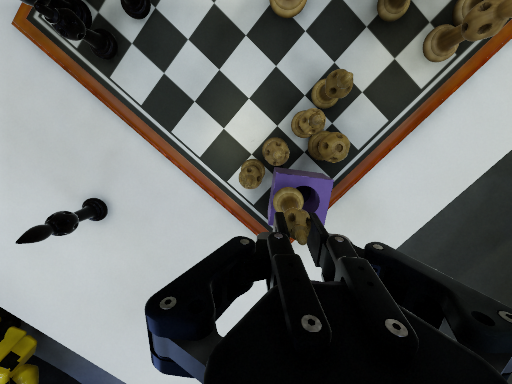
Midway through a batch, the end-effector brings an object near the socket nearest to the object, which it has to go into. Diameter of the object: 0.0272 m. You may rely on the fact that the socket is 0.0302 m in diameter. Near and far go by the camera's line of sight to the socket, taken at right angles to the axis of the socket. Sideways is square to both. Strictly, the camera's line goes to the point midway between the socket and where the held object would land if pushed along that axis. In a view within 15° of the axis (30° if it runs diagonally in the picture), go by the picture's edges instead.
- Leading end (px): (287, 200)
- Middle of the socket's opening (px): (303, 201)
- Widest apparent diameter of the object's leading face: 30 px
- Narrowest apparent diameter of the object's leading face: 27 px
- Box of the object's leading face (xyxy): [272, 186, 302, 214]
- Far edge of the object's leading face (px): (293, 212)
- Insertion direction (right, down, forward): [0.04, -0.23, 0.97]
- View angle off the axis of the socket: 18.7 degrees
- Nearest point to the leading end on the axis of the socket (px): (304, 203)
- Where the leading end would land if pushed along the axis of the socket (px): (287, 198)
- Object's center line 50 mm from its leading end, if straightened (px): (295, 220)
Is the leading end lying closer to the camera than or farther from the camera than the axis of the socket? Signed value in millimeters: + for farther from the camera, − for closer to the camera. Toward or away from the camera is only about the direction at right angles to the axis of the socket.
-9.1
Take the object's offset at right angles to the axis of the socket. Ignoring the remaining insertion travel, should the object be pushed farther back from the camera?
Yes.
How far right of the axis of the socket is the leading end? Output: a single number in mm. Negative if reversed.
-12.0
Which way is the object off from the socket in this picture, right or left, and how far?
Left, 12.0 mm
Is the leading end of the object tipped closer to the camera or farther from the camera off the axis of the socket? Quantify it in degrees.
Closer, 6.5 degrees
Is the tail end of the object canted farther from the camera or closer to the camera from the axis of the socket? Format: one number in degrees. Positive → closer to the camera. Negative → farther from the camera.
-6.5
